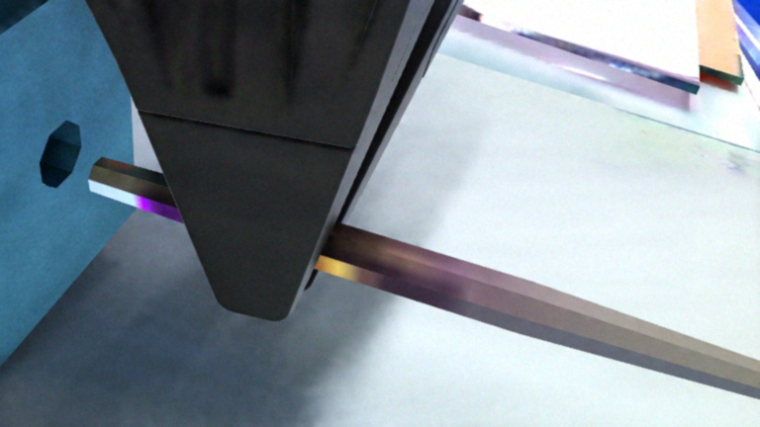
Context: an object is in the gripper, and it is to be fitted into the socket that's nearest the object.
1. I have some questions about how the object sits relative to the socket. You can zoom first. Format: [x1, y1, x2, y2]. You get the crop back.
[20, 40, 260, 280]
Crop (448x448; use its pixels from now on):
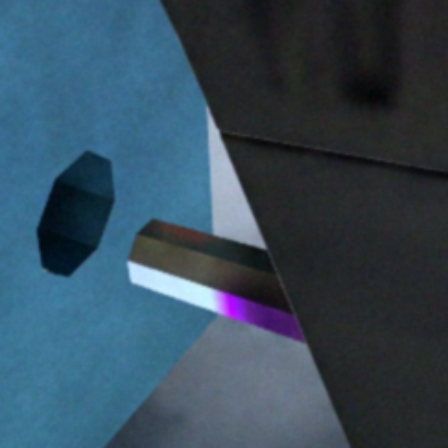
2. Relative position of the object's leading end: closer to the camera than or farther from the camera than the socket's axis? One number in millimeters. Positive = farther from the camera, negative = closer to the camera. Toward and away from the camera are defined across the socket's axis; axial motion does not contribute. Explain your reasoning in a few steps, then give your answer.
Leading end at [148, 252], socket at [77, 214]
Gap along the axis ≈ 6.2 mm
Pushed straight in, it lands at [81, 229]
Its miss has a component of 9.2 px farther from the camera
Scale that way ≈ 6.03 px/mm
Offset = 9.2 / 6.03 = 1.5 mm
So: 1.5
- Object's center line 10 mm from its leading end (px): [255, 285]
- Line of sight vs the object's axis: 60°
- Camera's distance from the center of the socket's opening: 13.9 cm
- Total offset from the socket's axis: 1.8 mm
